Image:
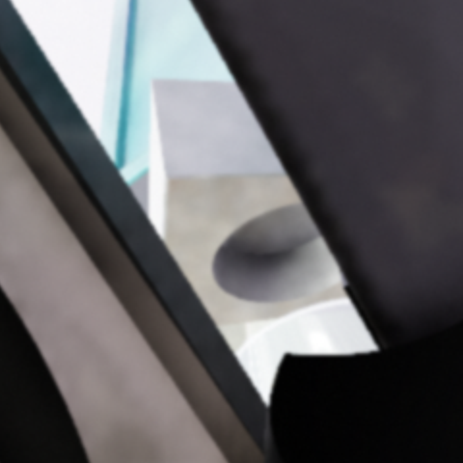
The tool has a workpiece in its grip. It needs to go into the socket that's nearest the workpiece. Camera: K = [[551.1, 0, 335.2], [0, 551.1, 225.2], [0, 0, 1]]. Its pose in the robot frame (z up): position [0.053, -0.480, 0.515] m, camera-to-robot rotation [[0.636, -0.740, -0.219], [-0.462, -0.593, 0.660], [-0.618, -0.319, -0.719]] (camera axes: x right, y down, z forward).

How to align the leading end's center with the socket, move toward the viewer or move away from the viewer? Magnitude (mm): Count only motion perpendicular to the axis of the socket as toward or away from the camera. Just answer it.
away, 8.7 mm

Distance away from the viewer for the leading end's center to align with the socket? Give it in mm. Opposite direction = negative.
8.7
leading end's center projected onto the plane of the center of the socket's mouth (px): [289, 237]

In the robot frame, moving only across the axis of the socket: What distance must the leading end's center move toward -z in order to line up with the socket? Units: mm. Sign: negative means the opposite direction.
7.3
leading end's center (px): [322, 349]

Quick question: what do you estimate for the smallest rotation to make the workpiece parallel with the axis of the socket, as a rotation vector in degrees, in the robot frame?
[1, 0, -1]
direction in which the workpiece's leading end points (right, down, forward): [-0.28, -0.75, 0.60]
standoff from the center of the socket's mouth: 30.0 mm
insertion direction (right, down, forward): [-0.28, -0.76, 0.58]

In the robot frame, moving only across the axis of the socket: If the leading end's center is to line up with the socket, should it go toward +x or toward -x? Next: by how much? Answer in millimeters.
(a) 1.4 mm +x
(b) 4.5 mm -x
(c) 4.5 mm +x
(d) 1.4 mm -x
b
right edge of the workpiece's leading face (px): [409, 321]
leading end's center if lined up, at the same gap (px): [328, 365]
